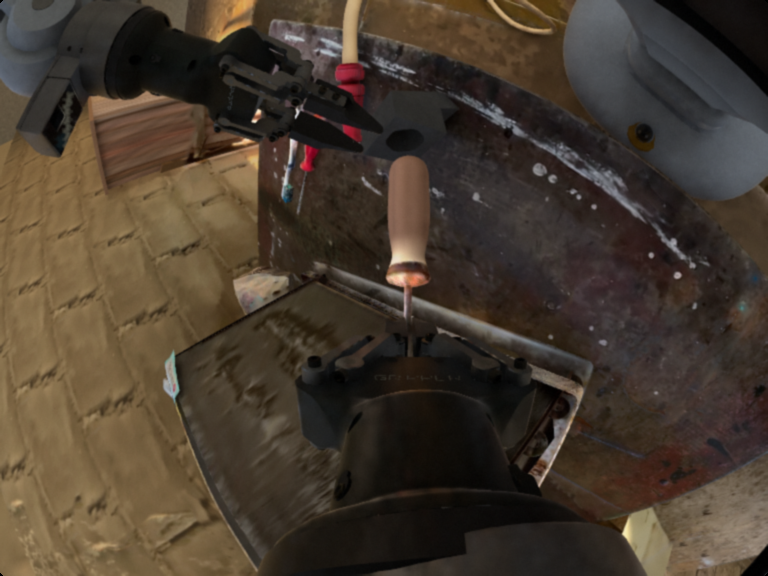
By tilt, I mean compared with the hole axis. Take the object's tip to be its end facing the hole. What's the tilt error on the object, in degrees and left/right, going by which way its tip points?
7° right
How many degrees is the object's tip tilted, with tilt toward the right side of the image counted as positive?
7°
